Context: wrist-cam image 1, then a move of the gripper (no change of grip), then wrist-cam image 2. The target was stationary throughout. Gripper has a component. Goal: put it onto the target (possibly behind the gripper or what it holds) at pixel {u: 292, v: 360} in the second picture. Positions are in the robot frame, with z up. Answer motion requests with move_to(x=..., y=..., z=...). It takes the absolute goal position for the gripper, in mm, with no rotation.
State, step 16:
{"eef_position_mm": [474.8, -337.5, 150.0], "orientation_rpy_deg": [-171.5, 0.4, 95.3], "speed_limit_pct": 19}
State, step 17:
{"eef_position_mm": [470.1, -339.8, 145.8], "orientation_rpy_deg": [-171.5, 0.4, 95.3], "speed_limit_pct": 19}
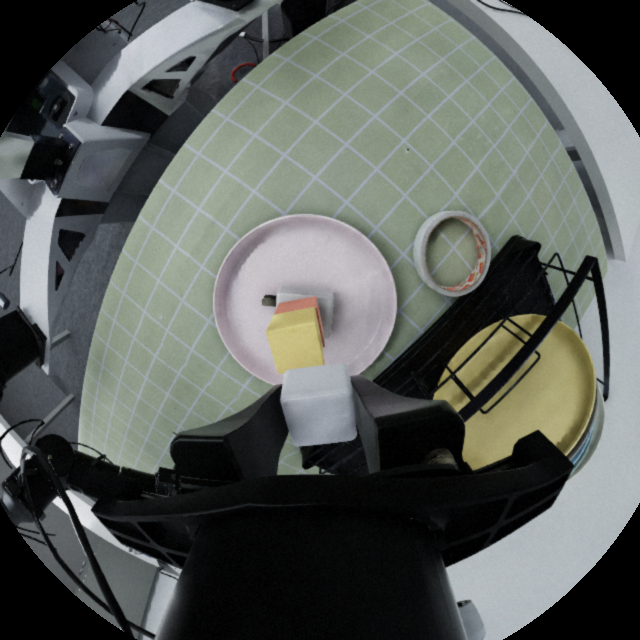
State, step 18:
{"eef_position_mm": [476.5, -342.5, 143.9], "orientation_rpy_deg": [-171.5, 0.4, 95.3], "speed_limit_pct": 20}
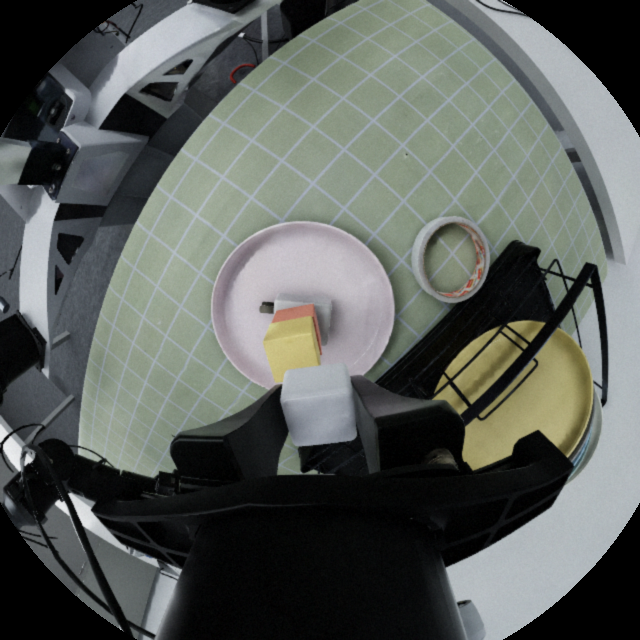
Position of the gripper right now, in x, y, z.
[476.5, -342.5, 143.9]
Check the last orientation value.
[-171.5, 0.4, 95.3]
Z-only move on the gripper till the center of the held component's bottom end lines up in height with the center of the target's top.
move_to(x=476.5, y=-342.5, z=108.9)
